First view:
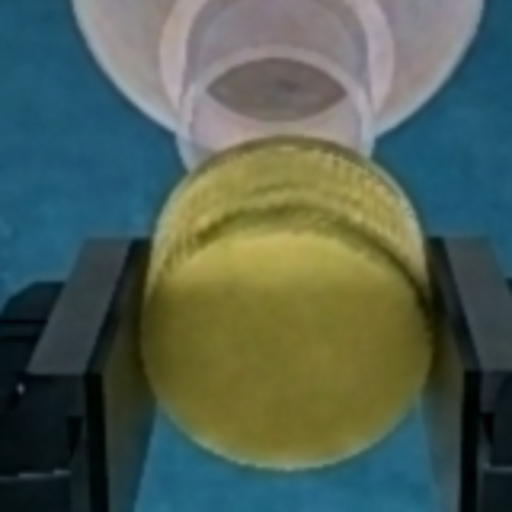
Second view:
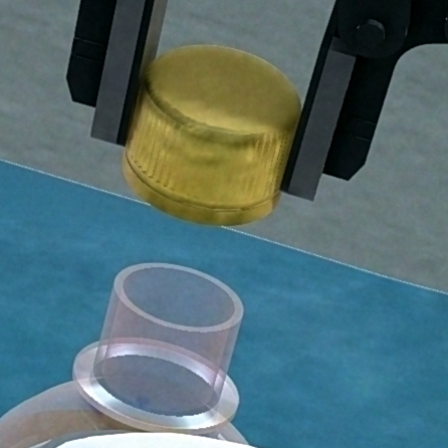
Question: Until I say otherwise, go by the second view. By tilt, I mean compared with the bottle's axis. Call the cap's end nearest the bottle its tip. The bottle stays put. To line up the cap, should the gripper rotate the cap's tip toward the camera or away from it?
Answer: Rotate the tip 9.2° toward the camera.

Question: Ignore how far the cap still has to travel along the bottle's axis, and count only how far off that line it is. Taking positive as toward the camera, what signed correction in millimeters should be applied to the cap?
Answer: +2.0 mm

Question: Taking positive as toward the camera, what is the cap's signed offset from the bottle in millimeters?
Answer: -2.0 mm

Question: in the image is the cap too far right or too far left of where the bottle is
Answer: too far left

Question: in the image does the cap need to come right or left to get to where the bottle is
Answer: right

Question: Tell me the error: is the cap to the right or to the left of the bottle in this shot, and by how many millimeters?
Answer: To the left, 1.8 millimeters
